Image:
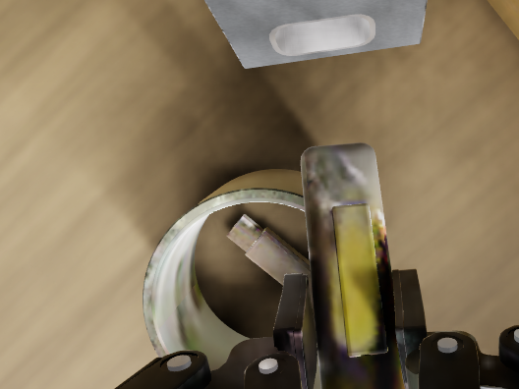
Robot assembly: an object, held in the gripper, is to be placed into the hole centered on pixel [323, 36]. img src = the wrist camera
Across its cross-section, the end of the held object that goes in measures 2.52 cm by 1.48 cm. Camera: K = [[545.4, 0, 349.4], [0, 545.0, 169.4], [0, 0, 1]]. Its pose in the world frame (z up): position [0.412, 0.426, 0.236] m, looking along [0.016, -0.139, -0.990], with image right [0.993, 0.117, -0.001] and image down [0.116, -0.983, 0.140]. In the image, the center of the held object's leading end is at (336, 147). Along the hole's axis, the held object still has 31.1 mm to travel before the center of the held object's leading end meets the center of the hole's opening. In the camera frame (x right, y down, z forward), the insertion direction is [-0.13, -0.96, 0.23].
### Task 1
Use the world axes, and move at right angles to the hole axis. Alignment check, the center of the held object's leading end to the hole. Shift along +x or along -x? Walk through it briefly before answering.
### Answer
Move right ≈ 0.4 mm, along [0.97, 0.24, -0.04]
Move to the far side ≈ -20.3 mm, along [0.05, -0.36, -0.93]
x: 0.4 × 0.97 + -20.3 × 0.05 = -0.6 mm
Answer: -x

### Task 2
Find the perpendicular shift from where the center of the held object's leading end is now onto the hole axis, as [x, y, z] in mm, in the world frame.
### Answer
[-0.7, 7.5, 18.9]

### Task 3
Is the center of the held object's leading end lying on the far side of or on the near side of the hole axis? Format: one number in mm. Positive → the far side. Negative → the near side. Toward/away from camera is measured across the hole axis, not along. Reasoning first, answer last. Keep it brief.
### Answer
Leading end at (336, 147), hole at (323, 36)
Gap along the axis ≈ 31.1 mm
Pushed straight in, it lands at (325, 63)
Its miss has a component of 27.5 px to the far side
Scale that way ≈ 1.35 px/mm
Offset = 27.5 / 1.35 = 20.4 mm
Answer: 20.4

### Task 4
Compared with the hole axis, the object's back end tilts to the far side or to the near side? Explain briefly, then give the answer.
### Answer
If it were straight, the object would be seen about 74° from end-on
It's seen about 69° from end-on
Its back end leans 74 - 69 = 5° to the near side, so its leading end points to the far side
Answer: near side

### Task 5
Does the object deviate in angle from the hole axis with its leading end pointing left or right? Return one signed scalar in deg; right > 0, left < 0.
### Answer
1

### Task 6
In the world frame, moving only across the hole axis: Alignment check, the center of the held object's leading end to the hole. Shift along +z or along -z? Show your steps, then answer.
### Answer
Move right ≈ 0.4 mm, along [0.97, 0.24, -0.04]
Move to the far side ≈ -20.3 mm, along [0.05, -0.36, -0.93]
z: 0.4 × -0.04 + -20.3 × -0.93 = 18.9 mm
Answer: +z

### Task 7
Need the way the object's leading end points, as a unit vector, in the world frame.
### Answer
[-0.22, 0.87, -0.44]

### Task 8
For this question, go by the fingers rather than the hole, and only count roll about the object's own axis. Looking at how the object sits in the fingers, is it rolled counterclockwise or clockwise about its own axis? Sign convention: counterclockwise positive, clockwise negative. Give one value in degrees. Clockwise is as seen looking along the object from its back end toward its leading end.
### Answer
-8

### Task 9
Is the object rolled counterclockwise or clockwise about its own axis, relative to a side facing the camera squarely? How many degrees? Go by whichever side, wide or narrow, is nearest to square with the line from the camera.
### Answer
clockwise, 5 degrees

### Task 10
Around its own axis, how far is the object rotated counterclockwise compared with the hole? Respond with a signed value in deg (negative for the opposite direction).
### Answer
-8

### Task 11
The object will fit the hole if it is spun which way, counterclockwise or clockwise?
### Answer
counterclockwise

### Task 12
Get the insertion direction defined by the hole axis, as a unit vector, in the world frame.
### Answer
[-0.24, 0.90, -0.37]

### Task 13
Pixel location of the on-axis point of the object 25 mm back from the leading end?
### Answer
(344, 219)

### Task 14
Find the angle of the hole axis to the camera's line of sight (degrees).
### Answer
62 degrees

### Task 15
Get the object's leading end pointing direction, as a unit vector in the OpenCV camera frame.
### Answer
[-0.11, -0.94, 0.32]

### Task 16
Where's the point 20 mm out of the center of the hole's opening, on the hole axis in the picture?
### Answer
(330, 95)

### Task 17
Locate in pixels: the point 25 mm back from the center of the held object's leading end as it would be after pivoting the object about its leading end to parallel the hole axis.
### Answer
(345, 220)
